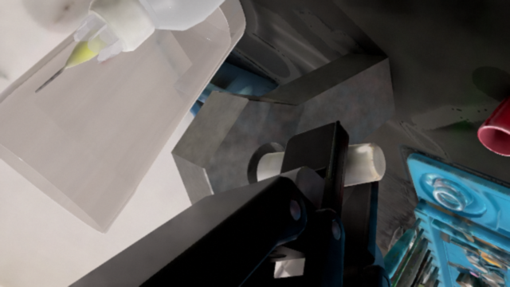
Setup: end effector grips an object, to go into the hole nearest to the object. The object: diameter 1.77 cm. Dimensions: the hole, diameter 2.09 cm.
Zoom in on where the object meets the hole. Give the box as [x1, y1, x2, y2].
[160, 47, 400, 287]
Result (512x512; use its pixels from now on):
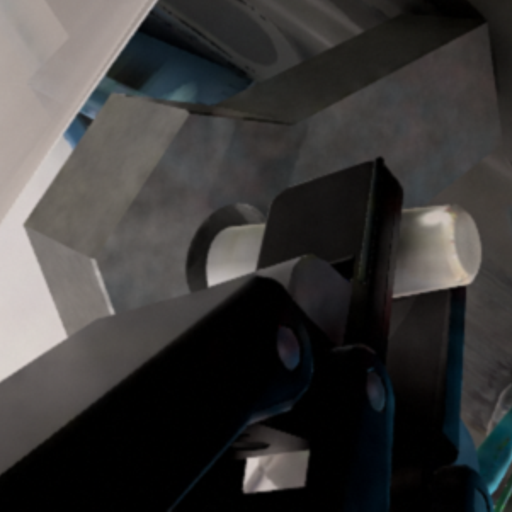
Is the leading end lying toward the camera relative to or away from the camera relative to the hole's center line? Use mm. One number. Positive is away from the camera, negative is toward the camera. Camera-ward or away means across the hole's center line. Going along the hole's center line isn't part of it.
-1
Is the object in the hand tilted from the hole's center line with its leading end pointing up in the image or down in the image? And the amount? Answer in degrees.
down, 24°
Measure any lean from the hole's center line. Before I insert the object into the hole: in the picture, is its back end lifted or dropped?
Lifted
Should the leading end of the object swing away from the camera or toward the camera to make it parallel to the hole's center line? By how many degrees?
away, 6°
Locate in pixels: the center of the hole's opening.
(231, 258)
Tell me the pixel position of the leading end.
(235, 275)
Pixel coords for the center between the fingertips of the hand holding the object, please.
(369, 230)
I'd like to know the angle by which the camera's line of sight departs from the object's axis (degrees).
53°
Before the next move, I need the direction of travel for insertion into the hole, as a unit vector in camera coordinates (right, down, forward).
[-0.60, -0.21, 0.77]
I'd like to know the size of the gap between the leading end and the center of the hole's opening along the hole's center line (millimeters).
4 mm
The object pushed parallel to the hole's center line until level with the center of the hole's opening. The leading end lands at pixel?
(221, 269)
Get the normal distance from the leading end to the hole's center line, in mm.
3 mm
